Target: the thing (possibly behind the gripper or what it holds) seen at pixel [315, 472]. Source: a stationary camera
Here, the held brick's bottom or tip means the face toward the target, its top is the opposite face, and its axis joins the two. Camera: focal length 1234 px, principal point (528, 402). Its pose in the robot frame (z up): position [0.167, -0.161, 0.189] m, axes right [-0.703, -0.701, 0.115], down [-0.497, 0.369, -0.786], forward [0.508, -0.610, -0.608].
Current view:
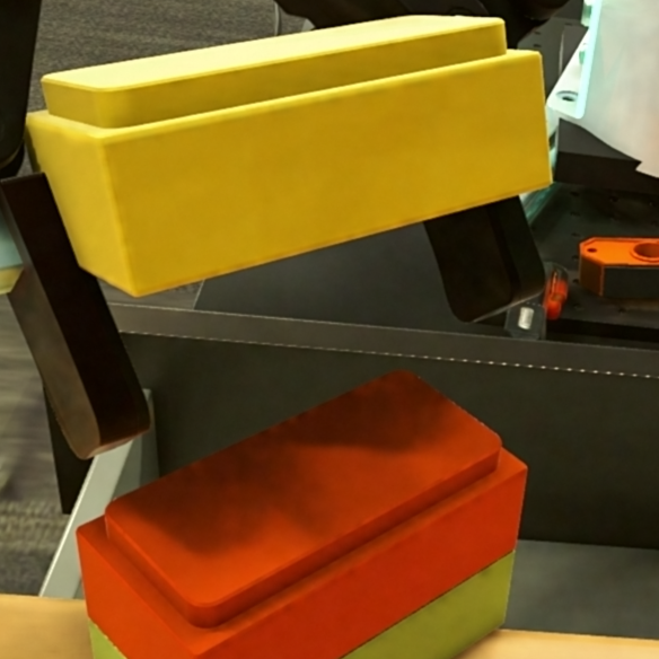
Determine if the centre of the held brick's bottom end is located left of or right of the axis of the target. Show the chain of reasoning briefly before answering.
Bottom at (309, 219), target at (315, 472)
Gap along the axis ≈ 37.6 mm
Pushed straight on, it lands at (308, 424)
Its miss has a component of 7.5 px left
Scale that way ≈ 6.46 px/mm
Offset = 7.5 / 6.46 = 1.2 mm
Final answer: left
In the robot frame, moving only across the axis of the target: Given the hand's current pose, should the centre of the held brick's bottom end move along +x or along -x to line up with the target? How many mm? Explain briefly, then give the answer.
Move right ≈ 1.2 mm, along [-0.61, -0.79, 0.00]
Move farther from the camera ≈ -11.6 mm, along [0.79, -0.61, 0.00]
x: 1.2 × -0.61 + -11.6 × 0.79 = -9.9 mm
Final answer: -x, 9.9 mm
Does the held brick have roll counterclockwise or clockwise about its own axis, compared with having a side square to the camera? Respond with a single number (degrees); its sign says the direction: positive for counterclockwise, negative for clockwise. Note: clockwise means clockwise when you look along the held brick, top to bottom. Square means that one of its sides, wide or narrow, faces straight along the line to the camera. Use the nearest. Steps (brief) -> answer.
Across its bottom, its midline runs from (89, 275) to (491, 173)
Square to the camera, that would run from (78, 251) to (528, 188)
So it's rolled about 26° counterclockwise
Final answer: 26
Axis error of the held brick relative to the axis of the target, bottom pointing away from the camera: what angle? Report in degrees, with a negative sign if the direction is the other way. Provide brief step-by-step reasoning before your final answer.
If it were straight, the held brick would be seen about 60° from end-on
It's seen about 77° from end-on
Its top leans 77 - 60 = 17° farther from the camera, so its bottom points closer to the camera
Final answer: -17
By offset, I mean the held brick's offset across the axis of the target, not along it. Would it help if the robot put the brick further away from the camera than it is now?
No
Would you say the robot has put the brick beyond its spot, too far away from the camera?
Yes
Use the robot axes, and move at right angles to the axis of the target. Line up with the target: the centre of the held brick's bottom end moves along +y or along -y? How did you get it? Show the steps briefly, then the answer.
Move right ≈ 1.2 mm, along [-0.61, -0.79, 0.00]
Move farther from the camera ≈ -11.6 mm, along [0.79, -0.61, 0.00]
y: 1.2 × -0.79 + -11.6 × -0.61 = 6.1 mm
Final answer: +y
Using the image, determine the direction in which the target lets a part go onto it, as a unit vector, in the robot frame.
[0.00, 0.00, -1.00]
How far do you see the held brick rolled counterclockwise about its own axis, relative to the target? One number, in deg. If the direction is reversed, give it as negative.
-8
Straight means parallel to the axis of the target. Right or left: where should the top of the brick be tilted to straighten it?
right
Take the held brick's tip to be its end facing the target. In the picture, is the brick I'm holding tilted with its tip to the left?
No
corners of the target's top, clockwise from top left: (93, 505), (403, 362), (512, 442), (199, 614)
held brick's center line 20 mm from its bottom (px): (286, 75)
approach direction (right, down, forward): [-0.12, 0.79, 0.61]
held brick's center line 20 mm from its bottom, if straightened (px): (311, 86)
